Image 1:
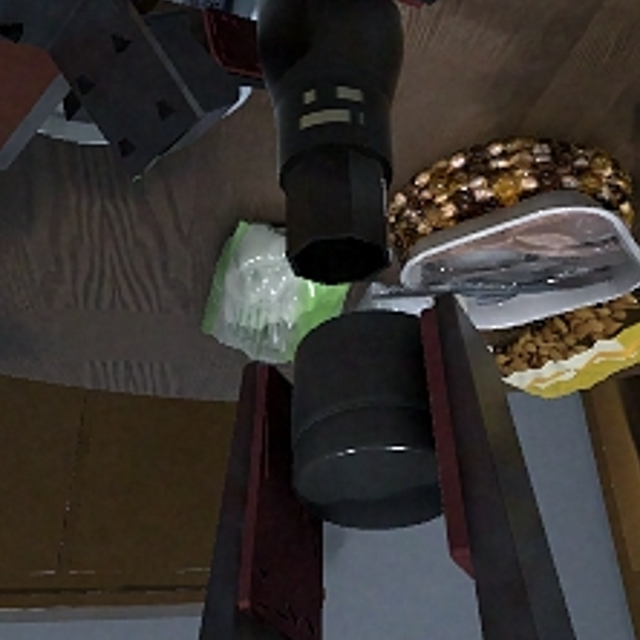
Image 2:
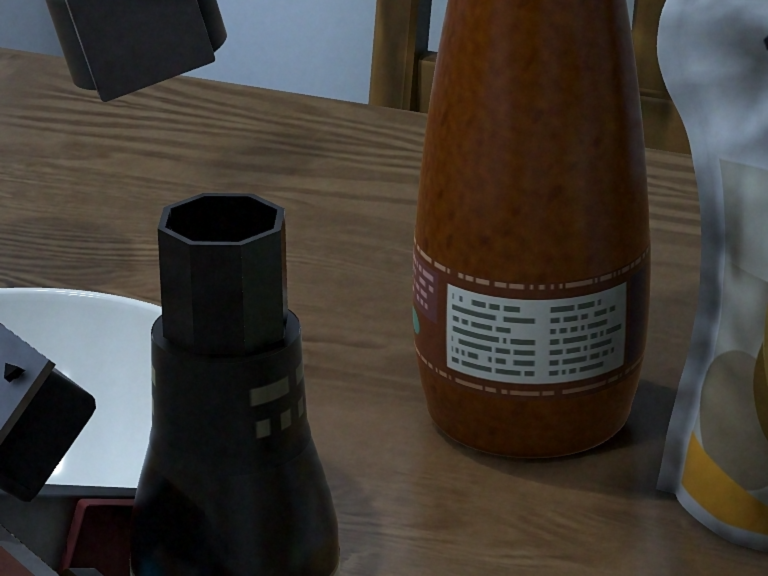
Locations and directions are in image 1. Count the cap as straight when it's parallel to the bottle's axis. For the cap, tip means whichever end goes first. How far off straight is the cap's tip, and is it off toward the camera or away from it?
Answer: 15°, away from the camera

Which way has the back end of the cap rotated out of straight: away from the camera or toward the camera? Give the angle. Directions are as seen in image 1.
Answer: Toward the camera, 15°

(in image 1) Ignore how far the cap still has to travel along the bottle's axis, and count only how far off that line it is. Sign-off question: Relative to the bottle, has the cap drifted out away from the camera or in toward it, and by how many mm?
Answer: In toward the camera, 14.7 mm

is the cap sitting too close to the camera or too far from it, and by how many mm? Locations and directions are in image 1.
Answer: too close to the camera, 14.7 mm

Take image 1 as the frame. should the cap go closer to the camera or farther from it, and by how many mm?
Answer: farther from the camera, 14.7 mm

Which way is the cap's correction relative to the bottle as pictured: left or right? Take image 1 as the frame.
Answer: Left
